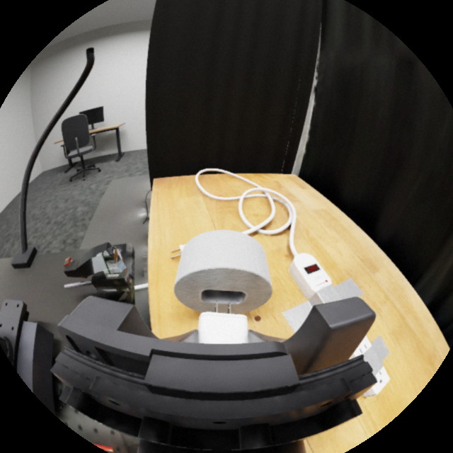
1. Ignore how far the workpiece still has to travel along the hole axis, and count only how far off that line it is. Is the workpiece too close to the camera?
Yes.
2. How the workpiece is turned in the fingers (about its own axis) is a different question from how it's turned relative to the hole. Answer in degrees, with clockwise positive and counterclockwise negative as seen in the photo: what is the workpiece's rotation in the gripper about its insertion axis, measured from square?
+13°
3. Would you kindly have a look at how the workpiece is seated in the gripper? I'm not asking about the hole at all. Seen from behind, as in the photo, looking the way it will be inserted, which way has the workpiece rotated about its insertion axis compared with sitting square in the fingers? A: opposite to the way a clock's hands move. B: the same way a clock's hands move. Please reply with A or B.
B
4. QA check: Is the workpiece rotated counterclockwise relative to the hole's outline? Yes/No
No
